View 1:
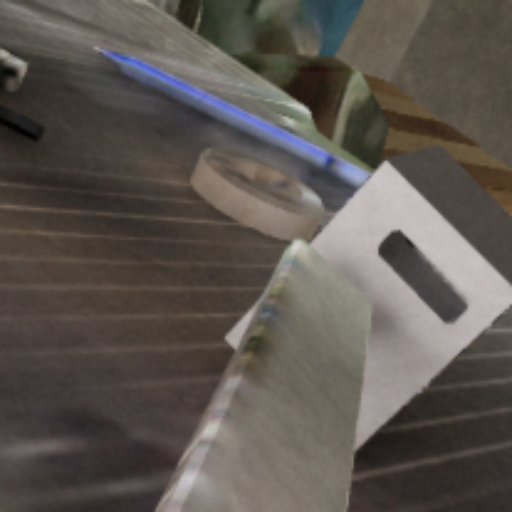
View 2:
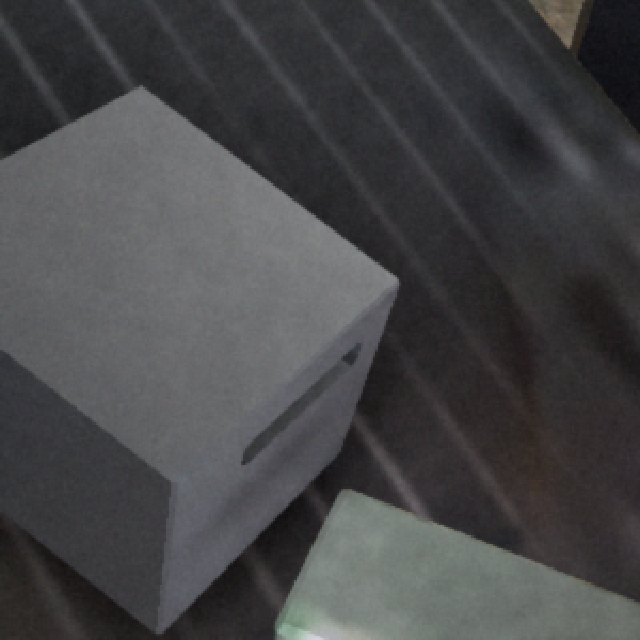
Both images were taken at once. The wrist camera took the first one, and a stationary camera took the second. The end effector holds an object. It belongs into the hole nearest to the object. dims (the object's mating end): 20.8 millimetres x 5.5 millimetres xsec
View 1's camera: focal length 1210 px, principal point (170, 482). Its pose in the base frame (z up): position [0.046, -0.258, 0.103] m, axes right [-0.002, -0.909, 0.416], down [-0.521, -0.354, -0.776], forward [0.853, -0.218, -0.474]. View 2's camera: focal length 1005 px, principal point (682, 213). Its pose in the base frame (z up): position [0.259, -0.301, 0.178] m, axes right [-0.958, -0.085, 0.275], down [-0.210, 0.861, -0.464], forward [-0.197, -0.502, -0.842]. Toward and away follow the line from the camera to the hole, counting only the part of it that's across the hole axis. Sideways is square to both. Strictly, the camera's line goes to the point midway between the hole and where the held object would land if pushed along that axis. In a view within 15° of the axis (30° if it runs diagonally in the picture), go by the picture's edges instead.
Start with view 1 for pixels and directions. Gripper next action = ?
Swing the object's back end 11.2° toward the top of the picture and 10.3° to the far side, pivoting on its leading end. Shift the object 9 mm toward the bottom of the picture and 13 mm to the near side. Then push it straight in.
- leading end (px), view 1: (329, 278)
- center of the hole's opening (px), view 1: (422, 277)
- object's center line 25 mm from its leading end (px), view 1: (320, 311)
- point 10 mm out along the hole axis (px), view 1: (410, 284)
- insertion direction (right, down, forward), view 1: [0.43, -0.29, 0.86]
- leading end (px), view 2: (304, 556)
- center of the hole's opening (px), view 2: (304, 401)
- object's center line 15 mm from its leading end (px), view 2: (412, 598)
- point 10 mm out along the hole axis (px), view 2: (363, 446)
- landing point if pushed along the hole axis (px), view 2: (229, 498)
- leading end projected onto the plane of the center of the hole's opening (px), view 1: (348, 269)
